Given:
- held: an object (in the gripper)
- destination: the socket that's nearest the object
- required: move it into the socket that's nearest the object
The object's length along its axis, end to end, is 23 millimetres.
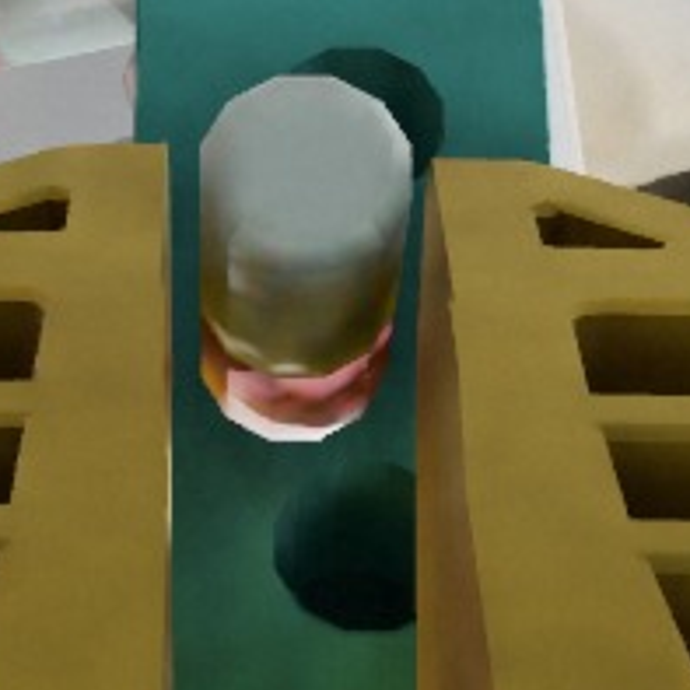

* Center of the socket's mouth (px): [367, 545]
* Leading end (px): [292, 361]
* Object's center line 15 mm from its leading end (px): [301, 235]
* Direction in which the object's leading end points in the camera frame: [0.01, 0.33, 0.94]
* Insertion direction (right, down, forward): [0.01, 0.44, 0.90]
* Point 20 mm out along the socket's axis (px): [389, 354]
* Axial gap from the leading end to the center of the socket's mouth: 0.010 m
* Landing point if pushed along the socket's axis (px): [287, 456]
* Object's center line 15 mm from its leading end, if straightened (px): [301, 197]
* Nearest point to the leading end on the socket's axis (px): [377, 455]

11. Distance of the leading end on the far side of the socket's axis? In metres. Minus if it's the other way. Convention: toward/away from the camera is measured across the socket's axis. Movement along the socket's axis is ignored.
0.004

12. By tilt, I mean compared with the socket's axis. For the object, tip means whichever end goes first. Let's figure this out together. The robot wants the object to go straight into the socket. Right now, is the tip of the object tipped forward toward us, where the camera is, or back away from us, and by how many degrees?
Back away from us, 7 degrees.

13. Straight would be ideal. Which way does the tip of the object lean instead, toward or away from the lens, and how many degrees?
Away from the lens, 7°
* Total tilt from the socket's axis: 7°
